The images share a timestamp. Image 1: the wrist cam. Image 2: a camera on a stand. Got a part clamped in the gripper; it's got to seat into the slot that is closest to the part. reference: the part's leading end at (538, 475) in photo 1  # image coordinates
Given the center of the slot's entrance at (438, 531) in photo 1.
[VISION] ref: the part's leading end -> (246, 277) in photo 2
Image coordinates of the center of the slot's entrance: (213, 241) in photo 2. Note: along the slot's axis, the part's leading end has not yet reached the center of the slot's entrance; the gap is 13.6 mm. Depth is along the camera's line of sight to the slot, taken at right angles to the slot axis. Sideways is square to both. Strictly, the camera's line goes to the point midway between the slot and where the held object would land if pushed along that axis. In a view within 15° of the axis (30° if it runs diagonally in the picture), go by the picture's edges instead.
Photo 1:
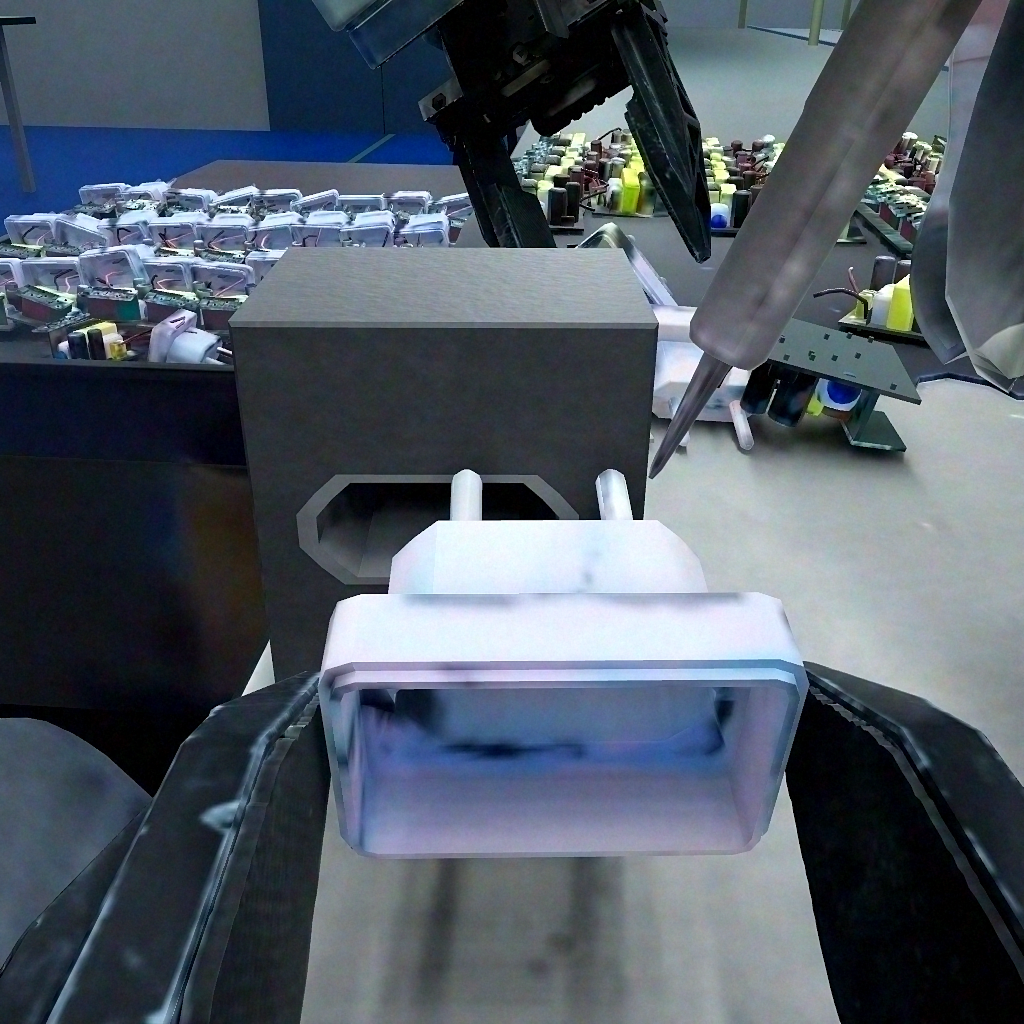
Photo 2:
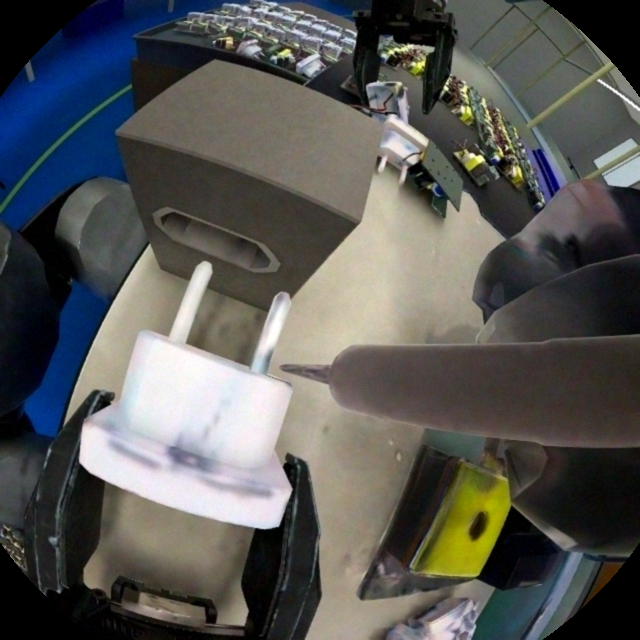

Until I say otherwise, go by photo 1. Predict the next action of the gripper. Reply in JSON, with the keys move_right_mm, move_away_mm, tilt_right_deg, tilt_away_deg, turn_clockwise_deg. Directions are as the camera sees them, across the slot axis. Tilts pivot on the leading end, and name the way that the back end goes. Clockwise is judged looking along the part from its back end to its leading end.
{"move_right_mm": -13.9, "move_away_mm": 16.4, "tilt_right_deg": -1, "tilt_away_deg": -10, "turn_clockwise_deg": 0}

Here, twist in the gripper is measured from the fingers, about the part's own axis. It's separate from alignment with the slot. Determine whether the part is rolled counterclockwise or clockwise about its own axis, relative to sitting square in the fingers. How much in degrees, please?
2 degrees counterclockwise

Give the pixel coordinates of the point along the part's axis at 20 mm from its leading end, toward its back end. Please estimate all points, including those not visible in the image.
(545, 574)

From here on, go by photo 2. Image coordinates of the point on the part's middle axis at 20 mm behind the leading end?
(214, 364)

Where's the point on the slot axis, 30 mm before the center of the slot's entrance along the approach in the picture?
(169, 335)

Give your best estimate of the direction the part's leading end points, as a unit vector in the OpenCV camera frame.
[0.31, -0.93, 0.18]

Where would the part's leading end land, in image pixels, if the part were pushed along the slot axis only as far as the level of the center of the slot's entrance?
(267, 230)

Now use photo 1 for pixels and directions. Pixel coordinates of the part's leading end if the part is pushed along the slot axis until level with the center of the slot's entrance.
(535, 434)

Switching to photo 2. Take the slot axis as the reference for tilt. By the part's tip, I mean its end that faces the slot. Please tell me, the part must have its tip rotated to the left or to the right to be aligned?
To the right.

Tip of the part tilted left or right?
Left

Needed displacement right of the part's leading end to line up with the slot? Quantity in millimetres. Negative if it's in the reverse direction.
-11.7

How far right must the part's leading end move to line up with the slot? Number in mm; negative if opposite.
-11.7
